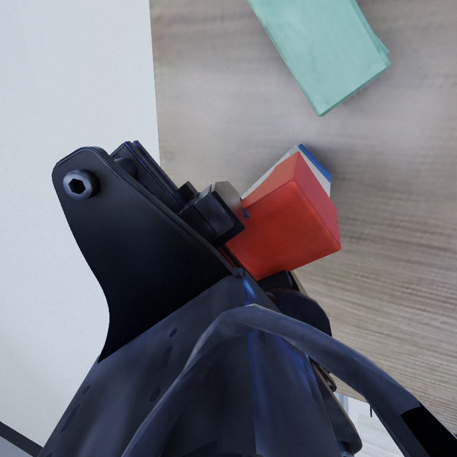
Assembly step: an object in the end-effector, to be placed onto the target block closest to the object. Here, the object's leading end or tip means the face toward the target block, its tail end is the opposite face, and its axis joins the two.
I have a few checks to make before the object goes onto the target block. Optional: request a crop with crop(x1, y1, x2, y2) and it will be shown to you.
crop(130, 40, 410, 320)
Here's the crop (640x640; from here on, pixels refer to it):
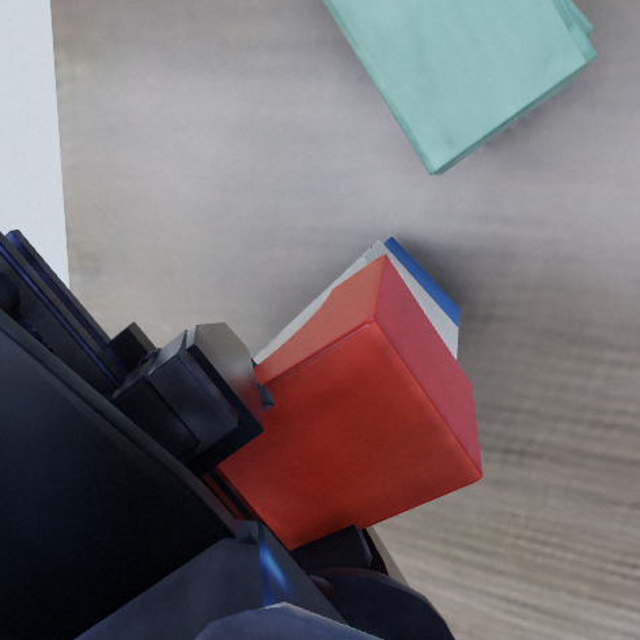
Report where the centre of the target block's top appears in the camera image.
[303, 398]
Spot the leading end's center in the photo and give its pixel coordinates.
[294, 401]
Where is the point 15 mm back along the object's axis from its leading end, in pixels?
[278, 441]
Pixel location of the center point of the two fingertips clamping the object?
[240, 446]
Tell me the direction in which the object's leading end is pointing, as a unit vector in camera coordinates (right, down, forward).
[0.27, -0.52, 0.81]
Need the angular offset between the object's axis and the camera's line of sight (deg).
31
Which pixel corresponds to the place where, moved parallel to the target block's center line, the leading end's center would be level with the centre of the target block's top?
[315, 374]
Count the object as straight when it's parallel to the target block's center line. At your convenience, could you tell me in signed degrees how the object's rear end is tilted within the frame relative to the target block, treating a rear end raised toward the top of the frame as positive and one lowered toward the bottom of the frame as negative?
-9°
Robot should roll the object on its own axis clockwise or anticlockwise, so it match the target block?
anticlockwise
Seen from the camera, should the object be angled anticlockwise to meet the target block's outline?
Yes
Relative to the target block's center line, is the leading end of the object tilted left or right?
Left
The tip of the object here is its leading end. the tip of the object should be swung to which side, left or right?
right
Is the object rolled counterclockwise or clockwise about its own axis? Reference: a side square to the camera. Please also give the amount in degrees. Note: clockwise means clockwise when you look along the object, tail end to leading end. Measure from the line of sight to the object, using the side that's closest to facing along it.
35 degrees clockwise
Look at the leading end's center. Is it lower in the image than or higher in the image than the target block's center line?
Higher
